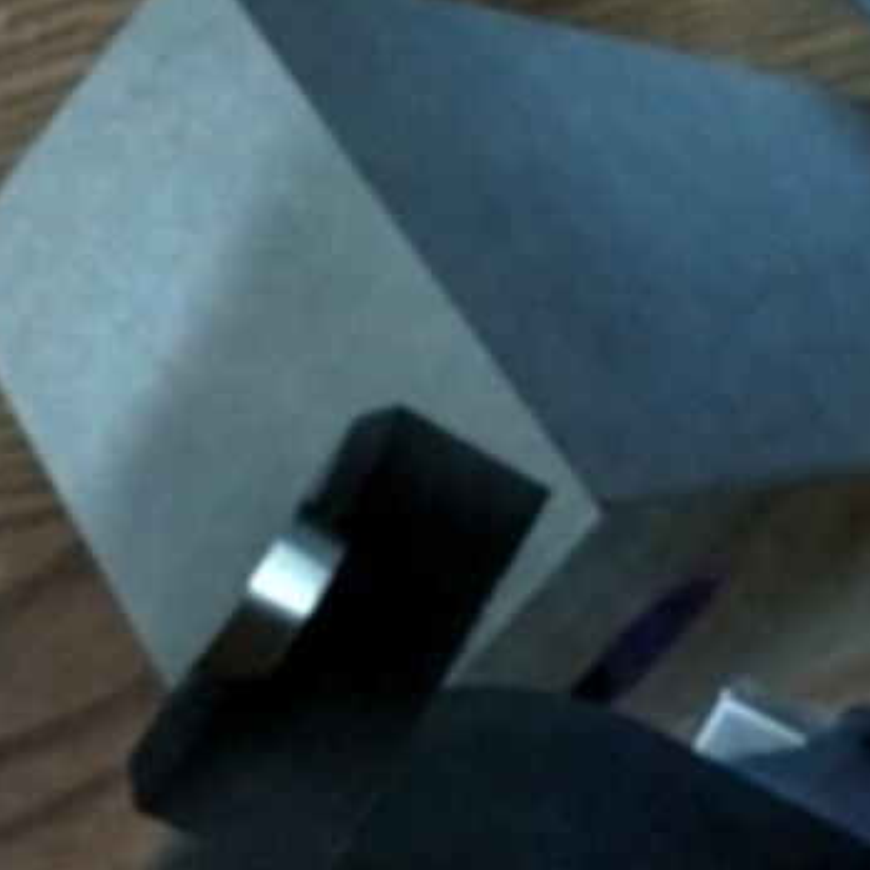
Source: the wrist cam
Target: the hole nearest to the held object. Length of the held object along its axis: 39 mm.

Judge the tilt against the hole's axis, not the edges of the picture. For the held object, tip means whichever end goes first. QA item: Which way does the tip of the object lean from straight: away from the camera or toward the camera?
The tip leans 23° toward the camera.
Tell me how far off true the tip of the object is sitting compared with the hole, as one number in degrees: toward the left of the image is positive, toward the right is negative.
26°
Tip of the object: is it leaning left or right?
Left.
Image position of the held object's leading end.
(697, 731)
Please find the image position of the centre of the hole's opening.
(635, 652)
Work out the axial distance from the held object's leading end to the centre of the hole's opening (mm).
6.0 mm
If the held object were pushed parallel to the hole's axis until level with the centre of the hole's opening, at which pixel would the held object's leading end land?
(641, 650)
